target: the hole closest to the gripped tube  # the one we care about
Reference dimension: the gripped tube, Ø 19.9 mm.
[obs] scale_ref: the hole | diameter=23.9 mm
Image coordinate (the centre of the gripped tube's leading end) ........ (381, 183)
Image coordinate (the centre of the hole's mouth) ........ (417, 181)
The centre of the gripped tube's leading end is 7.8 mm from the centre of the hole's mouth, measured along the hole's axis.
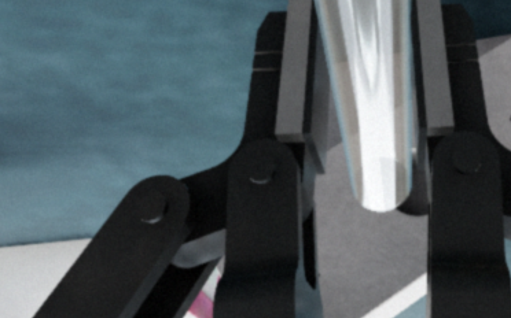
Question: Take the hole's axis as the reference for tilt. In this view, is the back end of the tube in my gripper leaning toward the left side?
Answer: No

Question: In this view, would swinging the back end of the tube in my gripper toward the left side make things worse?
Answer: No

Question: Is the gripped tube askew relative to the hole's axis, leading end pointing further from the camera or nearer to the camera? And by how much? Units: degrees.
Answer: 7 degrees nearer

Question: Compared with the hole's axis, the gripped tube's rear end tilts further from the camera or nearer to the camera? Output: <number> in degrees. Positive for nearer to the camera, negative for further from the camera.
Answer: -7

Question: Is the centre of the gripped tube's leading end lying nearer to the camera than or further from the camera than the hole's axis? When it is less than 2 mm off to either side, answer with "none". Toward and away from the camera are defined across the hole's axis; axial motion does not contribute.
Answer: none

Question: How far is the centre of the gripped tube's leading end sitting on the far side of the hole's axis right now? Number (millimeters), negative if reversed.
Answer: -0.5

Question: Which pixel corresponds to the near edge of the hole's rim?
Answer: (425, 215)

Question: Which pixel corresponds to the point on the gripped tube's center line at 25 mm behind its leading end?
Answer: (378, 146)

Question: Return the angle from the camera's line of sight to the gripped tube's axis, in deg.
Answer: 25

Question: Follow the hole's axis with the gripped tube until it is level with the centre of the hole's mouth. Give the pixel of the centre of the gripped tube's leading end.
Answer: (383, 189)

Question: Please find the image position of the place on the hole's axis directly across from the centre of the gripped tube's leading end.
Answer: (416, 174)
